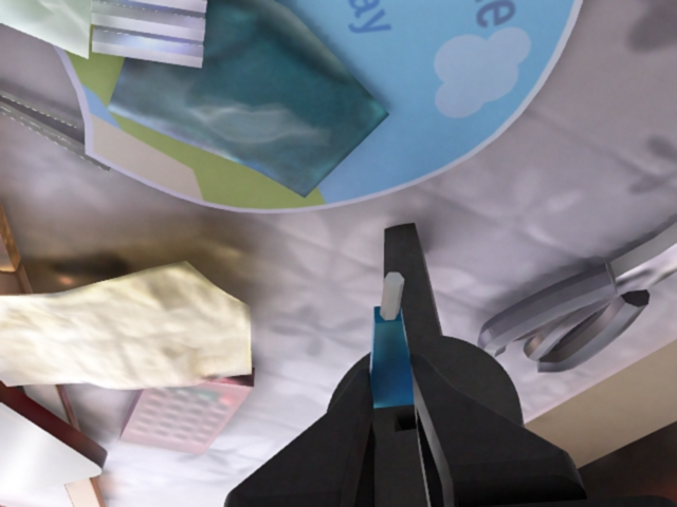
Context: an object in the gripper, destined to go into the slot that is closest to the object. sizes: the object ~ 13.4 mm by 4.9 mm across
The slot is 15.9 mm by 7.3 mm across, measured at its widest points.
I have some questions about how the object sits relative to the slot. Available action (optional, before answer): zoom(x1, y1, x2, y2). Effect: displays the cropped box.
zoom(230, 207, 530, 507)
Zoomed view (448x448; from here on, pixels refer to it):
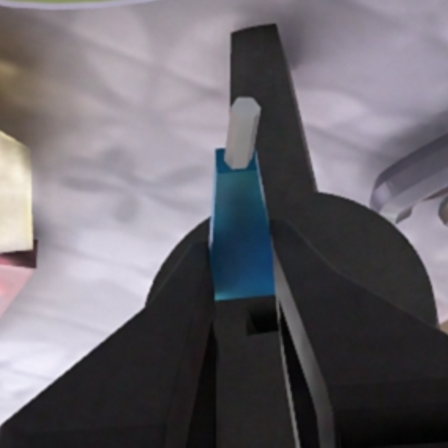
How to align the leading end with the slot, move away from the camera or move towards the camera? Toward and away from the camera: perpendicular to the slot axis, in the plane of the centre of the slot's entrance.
away
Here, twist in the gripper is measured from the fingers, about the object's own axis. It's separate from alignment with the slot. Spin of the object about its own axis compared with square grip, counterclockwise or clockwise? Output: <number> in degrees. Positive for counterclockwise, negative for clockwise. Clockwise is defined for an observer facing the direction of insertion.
-1
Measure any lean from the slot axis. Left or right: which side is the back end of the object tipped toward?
Right
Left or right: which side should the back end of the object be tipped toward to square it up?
Left
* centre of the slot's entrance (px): (282, 314)
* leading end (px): (243, 287)
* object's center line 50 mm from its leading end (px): (237, 118)
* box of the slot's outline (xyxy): [244, 292, 322, 335]
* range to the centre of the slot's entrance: 22.6 cm
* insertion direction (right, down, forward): [0.28, 0.64, 0.72]
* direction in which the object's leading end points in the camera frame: [0.08, 0.66, 0.74]
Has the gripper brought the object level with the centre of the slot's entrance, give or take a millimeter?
no
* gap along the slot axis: 27 mm
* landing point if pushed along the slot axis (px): (272, 352)
